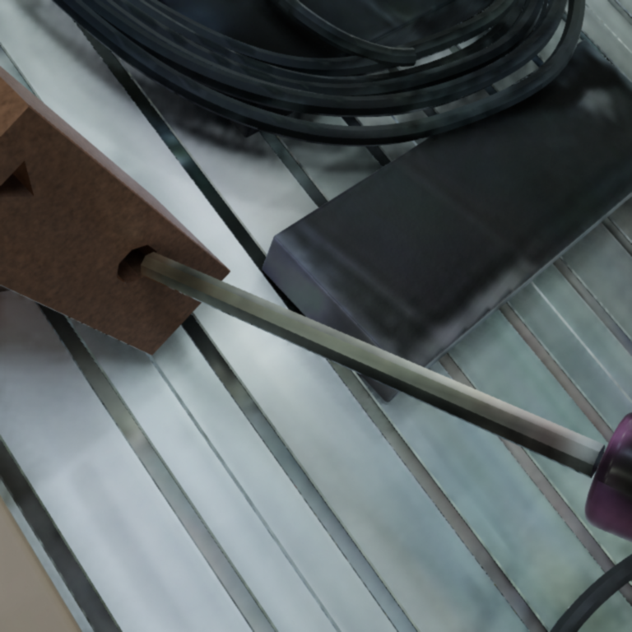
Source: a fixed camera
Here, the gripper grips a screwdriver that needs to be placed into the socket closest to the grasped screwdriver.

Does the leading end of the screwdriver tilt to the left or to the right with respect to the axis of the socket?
left
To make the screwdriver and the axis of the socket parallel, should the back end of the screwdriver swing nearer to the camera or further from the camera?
further
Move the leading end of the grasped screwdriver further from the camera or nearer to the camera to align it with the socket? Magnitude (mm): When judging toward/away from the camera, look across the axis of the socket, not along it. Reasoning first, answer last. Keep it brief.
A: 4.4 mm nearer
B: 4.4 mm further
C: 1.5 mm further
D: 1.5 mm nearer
Leading end at (150,264), socket at (136,264)
Gap along the axis ≈ 3.5 mm
Pushed straight in, it lands at (140,255)
Its miss has a component of 4.1 px nearer to the camera
Scale that way ≈ 2.66 px/mm
Offset = 4.1 / 2.66 = 1.5 mm
=> C
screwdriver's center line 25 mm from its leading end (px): (237,303)
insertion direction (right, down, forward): [-0.67, -0.63, 0.40]
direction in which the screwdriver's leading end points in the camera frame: [-0.81, -0.34, 0.48]
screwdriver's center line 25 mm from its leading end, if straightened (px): (221,338)
